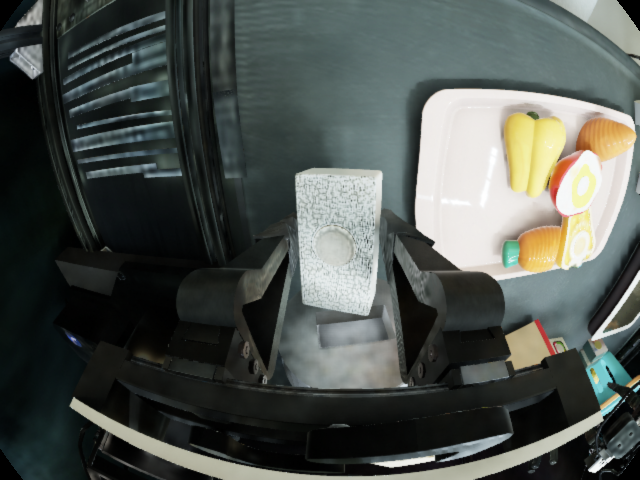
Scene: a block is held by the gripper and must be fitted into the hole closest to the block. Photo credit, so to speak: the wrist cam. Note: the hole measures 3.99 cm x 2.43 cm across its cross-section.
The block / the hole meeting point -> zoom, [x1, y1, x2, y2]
[210, 60, 510, 360]
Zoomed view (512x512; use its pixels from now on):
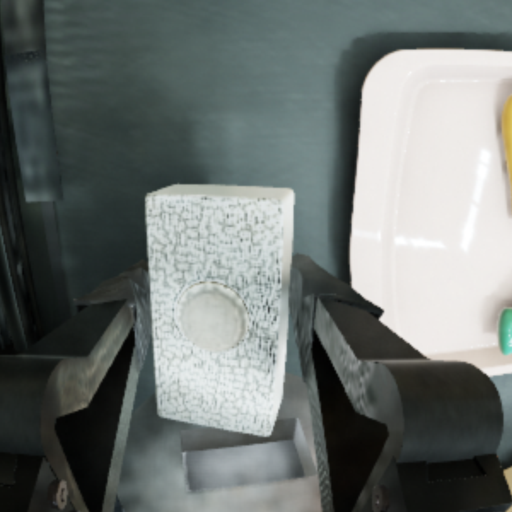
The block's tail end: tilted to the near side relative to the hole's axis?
No
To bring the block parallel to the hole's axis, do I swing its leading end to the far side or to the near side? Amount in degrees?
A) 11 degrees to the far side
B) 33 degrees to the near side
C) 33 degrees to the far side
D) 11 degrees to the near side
A
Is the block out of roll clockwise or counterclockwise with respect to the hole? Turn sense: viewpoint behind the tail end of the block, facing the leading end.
Clockwise
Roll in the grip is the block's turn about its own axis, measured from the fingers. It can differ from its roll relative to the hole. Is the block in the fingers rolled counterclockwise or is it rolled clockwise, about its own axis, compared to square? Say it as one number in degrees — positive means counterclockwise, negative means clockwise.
-15
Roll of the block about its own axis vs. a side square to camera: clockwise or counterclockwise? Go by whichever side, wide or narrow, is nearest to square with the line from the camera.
Clockwise
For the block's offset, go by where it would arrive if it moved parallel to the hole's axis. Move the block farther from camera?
No
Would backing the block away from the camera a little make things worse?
Yes
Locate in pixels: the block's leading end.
(221, 409)
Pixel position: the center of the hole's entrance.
(246, 452)
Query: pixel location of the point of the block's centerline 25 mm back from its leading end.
(222, 340)
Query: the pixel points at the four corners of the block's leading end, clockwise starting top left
(179, 384), (281, 400), (270, 438), (156, 417)
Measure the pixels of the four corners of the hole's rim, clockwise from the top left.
(179, 430), (297, 417), (318, 474), (186, 492)
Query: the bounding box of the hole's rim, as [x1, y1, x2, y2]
[179, 417, 318, 492]
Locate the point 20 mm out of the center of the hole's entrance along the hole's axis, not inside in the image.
(250, 409)
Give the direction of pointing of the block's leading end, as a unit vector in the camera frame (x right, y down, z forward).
[0.02, 0.92, 0.39]
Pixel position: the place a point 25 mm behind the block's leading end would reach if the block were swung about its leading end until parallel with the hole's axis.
(222, 349)
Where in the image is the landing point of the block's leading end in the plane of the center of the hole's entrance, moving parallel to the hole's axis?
(220, 422)
